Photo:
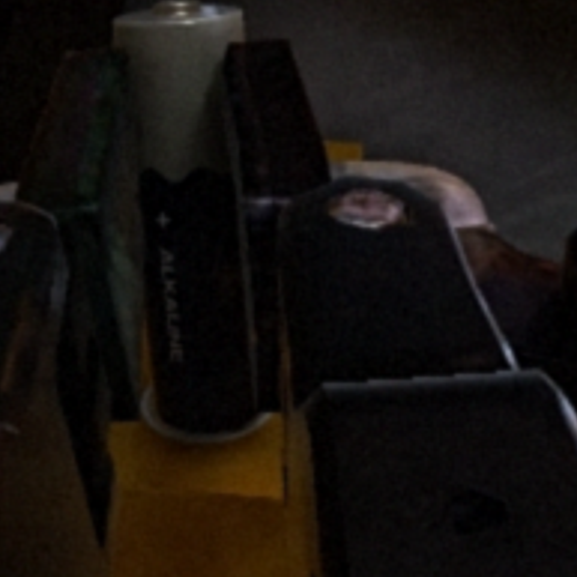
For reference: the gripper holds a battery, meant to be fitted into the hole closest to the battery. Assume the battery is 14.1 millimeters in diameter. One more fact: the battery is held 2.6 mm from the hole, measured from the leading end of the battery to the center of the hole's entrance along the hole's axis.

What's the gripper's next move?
Swing the battery's rear end 7° toward the viewer, pivoting on its leading end. Shift the battery 4.9 mm away from the viewer. Then push it straight in.

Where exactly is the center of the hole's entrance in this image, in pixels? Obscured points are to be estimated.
(208, 399)

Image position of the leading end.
(209, 406)

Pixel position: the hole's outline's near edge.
(211, 438)

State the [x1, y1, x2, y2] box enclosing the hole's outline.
[147, 364, 270, 438]

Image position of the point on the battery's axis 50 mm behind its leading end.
(176, 5)

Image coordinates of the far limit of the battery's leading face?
(207, 379)

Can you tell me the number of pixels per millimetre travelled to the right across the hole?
7.5

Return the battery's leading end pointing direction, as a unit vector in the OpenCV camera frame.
[0.05, 0.89, 0.45]

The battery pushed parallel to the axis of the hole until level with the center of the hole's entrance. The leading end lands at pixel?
(211, 421)

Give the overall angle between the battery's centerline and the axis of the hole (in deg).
7°
